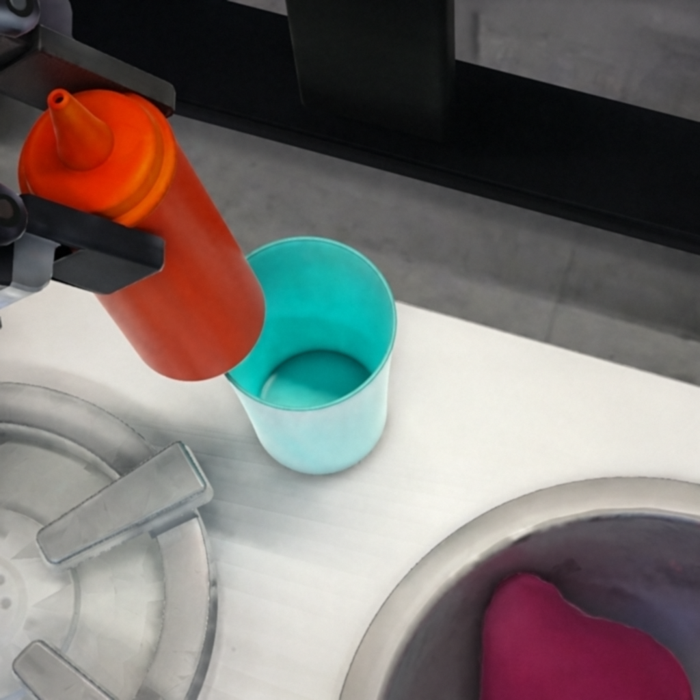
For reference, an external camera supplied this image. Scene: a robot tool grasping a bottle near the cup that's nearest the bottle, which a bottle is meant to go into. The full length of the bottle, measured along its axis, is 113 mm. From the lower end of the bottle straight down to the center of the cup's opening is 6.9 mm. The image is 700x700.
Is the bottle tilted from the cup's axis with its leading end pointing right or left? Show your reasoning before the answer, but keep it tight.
Leading end at (198, 317)
50 mm back along its center line: (144, 234)
If it were straight, that would be at (170, 232)
The difference has a component of 25.3 px left
At about 4.4 px/mm, that's 25.3 / 4.4 = 5.8 mm
Its top leans asin(5.8 / 50) = 7° that way, so its leading end points right
Final answer: Right
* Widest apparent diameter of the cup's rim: 180 px
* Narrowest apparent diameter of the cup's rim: 164 px
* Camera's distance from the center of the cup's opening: 47.9 cm
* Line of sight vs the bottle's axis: 27 deg
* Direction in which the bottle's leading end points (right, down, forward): [0.17, 0.36, 0.92]
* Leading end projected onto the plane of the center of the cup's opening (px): (201, 327)
